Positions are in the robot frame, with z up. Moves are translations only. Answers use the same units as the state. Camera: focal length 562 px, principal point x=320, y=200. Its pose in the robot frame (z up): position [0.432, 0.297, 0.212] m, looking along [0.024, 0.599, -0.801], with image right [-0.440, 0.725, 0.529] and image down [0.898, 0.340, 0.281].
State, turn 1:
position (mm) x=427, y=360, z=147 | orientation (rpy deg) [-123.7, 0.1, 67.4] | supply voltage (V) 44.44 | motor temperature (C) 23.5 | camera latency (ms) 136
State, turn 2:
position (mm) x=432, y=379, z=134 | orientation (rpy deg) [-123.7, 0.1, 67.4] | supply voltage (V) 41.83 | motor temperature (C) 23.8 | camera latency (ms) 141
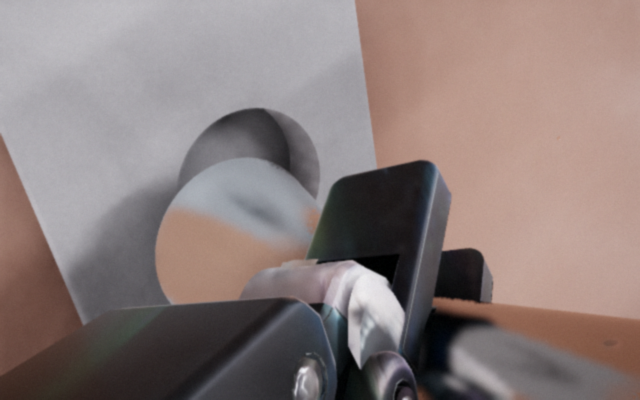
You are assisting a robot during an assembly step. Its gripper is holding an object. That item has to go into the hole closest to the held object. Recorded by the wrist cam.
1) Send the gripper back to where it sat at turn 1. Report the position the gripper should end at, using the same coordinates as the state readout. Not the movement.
x=427, y=360, z=147

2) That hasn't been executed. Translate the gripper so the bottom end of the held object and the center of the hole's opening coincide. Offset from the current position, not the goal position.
x=-13, y=9, z=-23
